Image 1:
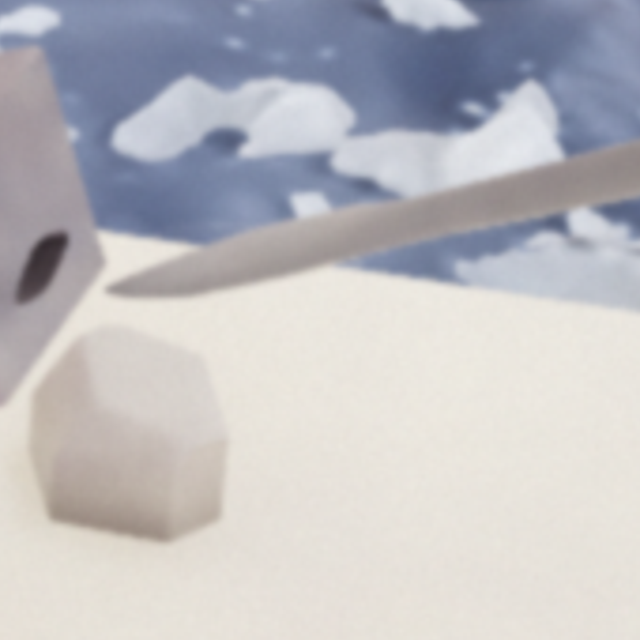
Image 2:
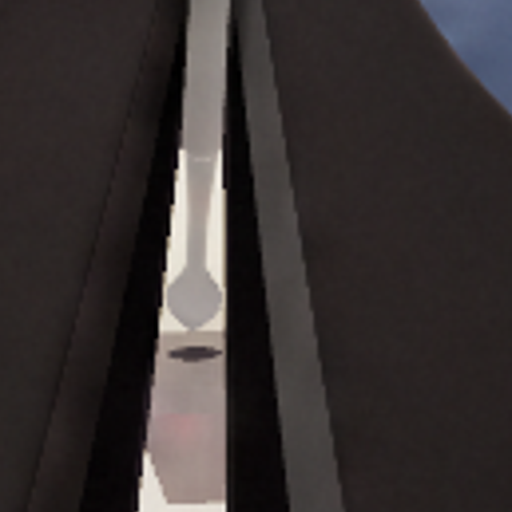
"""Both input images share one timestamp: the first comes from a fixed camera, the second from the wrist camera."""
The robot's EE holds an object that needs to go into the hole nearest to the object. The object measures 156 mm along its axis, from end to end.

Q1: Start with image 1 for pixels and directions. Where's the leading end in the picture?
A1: (105, 289)

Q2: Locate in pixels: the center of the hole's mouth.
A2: (41, 265)

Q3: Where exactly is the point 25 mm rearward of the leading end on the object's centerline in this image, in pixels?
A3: (516, 200)

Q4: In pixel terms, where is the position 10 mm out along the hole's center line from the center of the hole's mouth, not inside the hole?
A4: (218, 244)

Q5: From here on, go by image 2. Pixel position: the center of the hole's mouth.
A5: (194, 353)

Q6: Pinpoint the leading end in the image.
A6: (192, 330)

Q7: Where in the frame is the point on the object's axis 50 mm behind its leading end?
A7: (202, 134)

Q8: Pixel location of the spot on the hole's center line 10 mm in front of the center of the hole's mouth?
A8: (183, 314)

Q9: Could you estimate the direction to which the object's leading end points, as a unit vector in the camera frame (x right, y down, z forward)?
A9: [-0.02, 0.64, 0.77]

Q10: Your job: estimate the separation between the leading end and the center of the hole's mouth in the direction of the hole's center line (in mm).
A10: 3 mm

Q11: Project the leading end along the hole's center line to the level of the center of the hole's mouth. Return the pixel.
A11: (195, 342)

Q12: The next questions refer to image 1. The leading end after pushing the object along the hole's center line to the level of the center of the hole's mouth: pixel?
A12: (50, 296)

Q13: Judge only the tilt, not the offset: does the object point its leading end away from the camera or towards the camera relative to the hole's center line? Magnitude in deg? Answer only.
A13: away, 13°

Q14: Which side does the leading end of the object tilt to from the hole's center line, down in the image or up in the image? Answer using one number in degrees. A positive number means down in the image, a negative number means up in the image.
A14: +5

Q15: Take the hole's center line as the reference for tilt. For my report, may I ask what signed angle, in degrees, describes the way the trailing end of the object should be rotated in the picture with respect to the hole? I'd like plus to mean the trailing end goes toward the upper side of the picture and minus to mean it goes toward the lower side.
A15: -5°

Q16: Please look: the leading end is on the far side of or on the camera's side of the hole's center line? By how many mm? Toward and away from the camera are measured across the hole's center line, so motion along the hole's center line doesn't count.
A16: far side, 1 mm

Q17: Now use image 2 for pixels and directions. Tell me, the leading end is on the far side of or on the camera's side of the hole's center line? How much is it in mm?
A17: far side, 2 mm

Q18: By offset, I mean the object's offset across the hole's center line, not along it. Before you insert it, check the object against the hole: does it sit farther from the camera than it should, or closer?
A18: Farther
